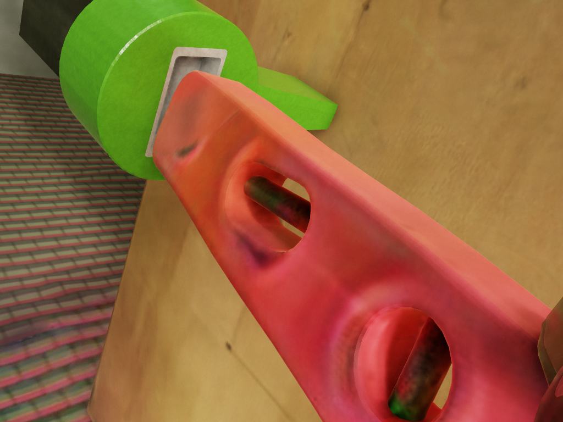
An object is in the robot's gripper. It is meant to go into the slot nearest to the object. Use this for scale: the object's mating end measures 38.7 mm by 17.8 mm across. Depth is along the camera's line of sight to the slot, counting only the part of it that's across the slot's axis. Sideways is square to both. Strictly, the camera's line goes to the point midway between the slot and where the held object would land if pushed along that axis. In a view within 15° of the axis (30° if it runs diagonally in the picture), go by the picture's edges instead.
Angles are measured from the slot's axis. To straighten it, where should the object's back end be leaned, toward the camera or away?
It should be leaned away from the camera.
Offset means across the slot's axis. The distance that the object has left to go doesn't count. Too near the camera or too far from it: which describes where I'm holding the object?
Too near the camera.
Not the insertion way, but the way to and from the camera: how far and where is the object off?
10.1 mm too close to the camera
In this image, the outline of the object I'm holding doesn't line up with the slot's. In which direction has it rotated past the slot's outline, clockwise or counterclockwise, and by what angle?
Clockwise, 10°.
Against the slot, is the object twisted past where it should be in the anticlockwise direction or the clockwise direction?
clockwise
